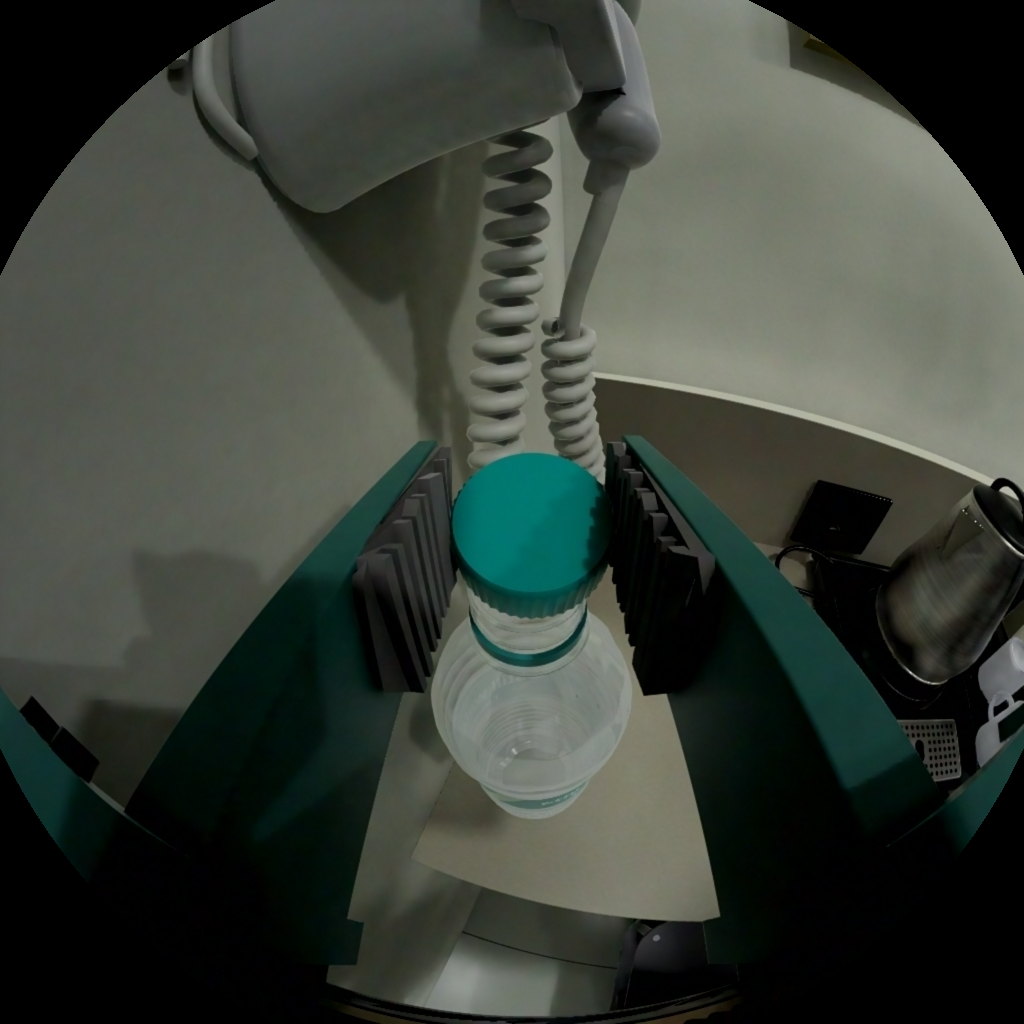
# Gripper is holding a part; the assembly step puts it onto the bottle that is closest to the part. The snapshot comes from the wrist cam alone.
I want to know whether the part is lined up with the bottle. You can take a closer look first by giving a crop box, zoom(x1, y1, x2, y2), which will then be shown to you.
zoom(400, 410, 660, 670)
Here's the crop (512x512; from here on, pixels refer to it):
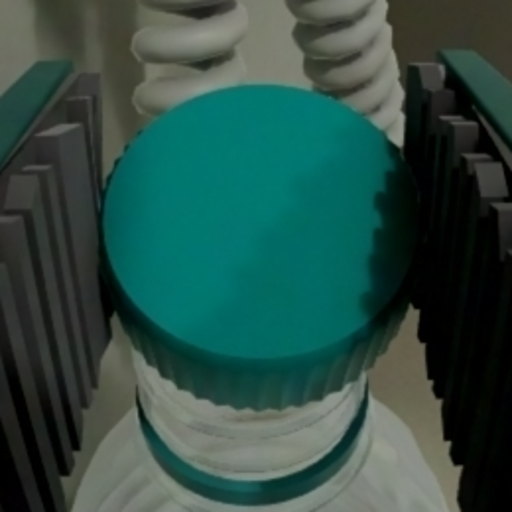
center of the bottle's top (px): [249, 332]
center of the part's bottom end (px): [261, 265]
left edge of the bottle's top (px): [130, 336]
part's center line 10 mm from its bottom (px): [261, 217]
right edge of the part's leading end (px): [410, 258]
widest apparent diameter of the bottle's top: 238 px
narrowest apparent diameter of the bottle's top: 185 px
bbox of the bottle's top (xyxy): [130, 248, 368, 435]
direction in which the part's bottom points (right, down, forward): [0.05, 0.52, 0.85]
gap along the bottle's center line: 11.9 mm
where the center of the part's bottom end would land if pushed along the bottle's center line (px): [263, 335]
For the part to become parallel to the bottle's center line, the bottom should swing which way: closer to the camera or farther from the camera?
closer
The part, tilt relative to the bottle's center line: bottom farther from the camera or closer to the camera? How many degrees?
17° farther
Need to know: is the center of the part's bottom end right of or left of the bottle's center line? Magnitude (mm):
1.6 mm right
